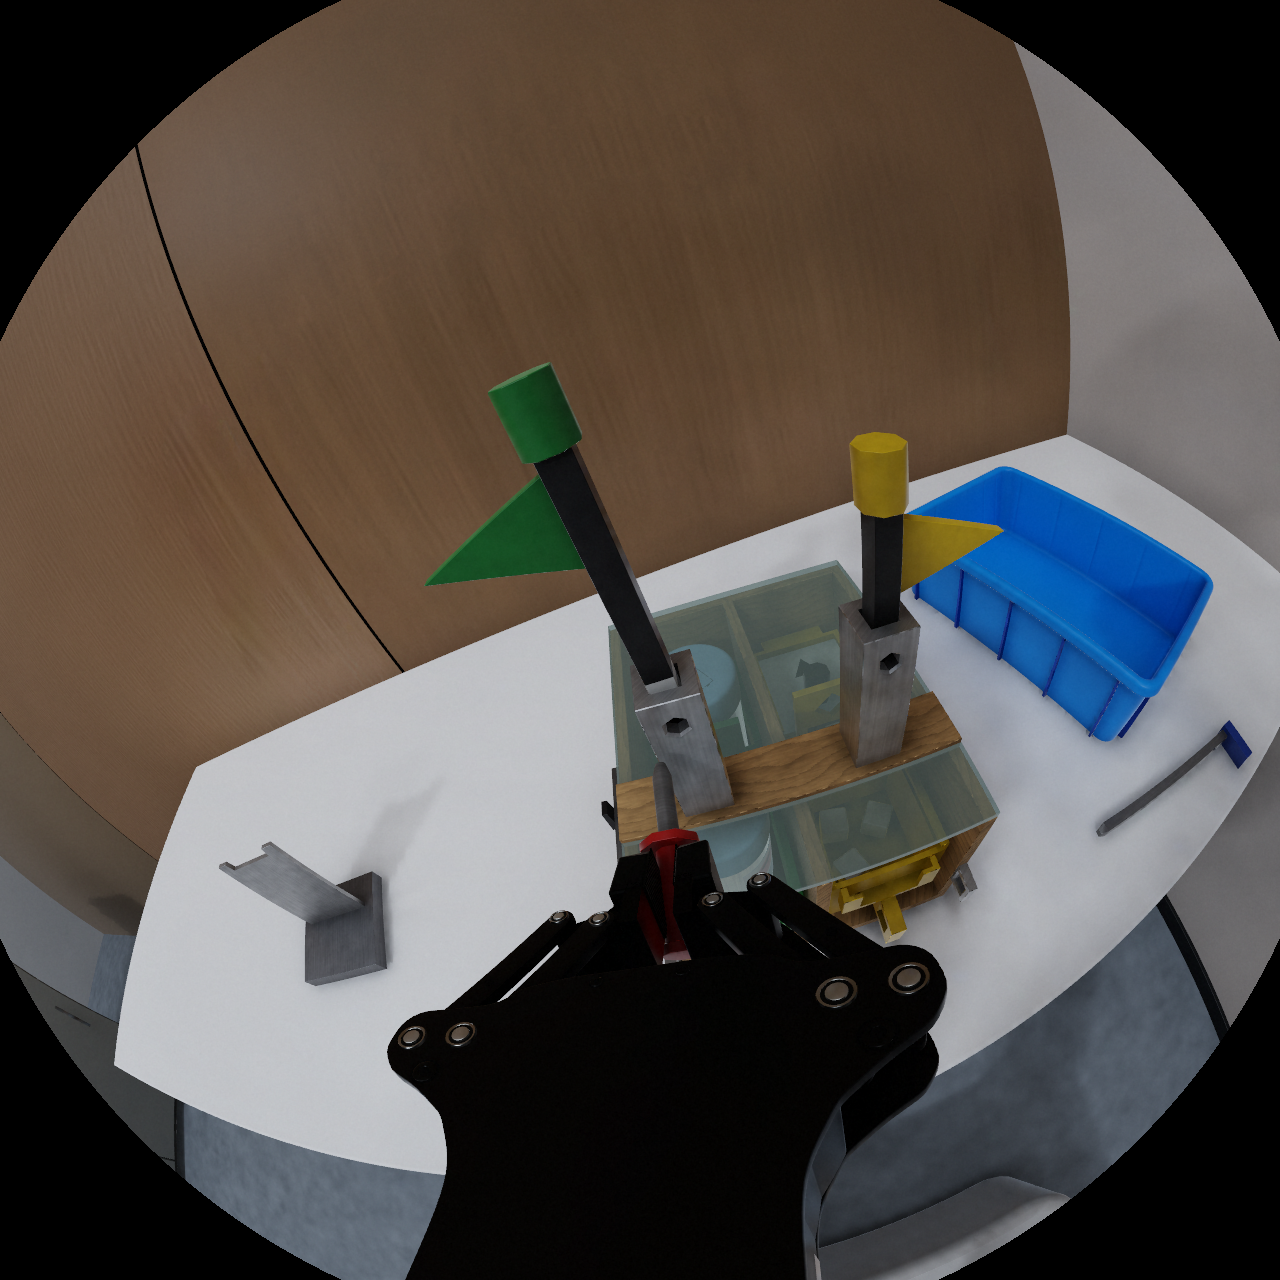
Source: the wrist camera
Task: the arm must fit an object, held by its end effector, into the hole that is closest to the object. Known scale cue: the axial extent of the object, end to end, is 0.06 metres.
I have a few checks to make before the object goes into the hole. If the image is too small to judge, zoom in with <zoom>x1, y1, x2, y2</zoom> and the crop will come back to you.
<zoom>590, 670, 760, 840</zoom>
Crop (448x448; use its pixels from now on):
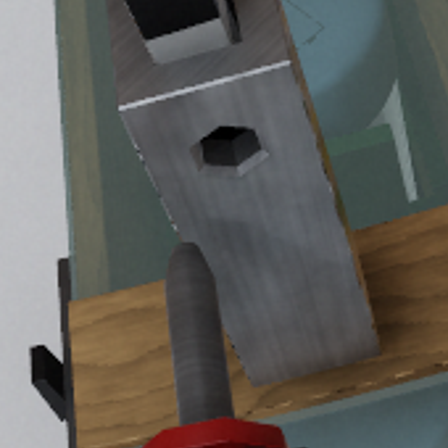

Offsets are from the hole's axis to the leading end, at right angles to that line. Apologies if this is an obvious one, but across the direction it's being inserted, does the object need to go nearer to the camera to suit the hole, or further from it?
nearer

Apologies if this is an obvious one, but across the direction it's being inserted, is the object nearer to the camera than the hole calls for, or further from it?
further

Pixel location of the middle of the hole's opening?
(229, 151)

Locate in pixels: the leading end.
(185, 248)

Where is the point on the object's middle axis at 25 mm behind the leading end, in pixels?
(209, 436)

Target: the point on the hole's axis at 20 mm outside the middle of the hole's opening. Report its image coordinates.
(254, 293)

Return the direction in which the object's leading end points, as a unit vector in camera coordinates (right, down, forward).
[-0.08, -0.64, 0.76]

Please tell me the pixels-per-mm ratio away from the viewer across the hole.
5.5

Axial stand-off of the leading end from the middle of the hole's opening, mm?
6.5 mm

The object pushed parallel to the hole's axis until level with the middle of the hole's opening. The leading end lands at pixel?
(179, 205)

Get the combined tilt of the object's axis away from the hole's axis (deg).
1 degree
